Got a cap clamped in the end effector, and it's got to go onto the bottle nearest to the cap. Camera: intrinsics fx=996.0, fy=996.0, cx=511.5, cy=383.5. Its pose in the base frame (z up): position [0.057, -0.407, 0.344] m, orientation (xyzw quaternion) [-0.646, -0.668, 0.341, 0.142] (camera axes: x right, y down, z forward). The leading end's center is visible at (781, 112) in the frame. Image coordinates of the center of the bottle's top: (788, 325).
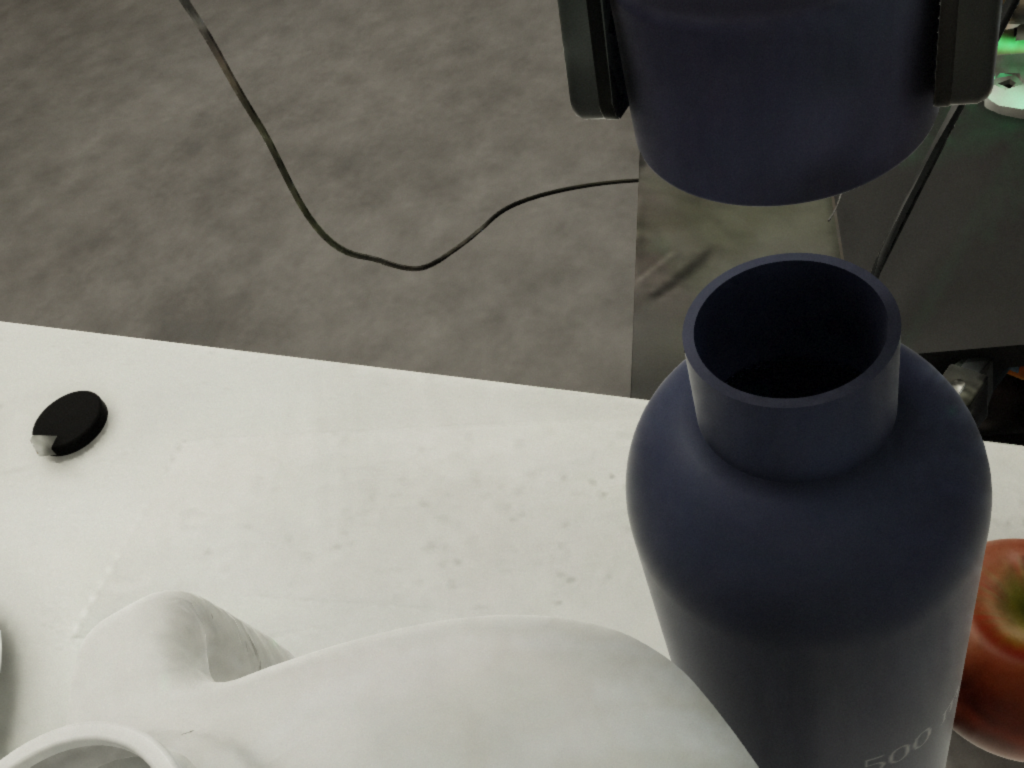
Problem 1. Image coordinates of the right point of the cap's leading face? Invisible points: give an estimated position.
(938, 92)

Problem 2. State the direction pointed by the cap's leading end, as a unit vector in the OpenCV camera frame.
[0.25, 0.63, 0.73]

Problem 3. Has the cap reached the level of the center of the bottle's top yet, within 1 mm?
no

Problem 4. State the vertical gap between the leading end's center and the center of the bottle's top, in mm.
40.9 mm

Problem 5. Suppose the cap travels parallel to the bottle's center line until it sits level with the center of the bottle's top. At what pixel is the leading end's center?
(793, 308)

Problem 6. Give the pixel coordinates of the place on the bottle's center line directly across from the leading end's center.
(774, 130)

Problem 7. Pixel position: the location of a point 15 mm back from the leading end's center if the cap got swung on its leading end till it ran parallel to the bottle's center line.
(775, 19)

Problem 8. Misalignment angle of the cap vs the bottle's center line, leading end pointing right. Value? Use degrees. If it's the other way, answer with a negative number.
-0.3

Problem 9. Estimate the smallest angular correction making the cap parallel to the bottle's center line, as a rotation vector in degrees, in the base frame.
[0, 0, 0]

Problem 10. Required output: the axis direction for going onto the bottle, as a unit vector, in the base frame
[0.00, 0.00, -1.00]

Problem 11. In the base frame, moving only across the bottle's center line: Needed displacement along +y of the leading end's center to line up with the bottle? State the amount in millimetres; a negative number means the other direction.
-1.1

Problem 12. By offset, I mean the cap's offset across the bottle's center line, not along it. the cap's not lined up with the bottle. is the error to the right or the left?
to the right

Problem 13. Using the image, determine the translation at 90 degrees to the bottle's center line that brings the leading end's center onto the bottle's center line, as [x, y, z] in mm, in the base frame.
[3.9, -1.1, 0.0]

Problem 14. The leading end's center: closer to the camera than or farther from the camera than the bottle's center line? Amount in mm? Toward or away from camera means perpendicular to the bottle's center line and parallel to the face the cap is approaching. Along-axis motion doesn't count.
farther, 3.9 mm

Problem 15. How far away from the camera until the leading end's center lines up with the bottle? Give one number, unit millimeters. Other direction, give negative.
-3.9

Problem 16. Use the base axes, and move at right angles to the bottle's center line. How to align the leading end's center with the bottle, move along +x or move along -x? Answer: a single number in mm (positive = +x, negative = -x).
+3.9
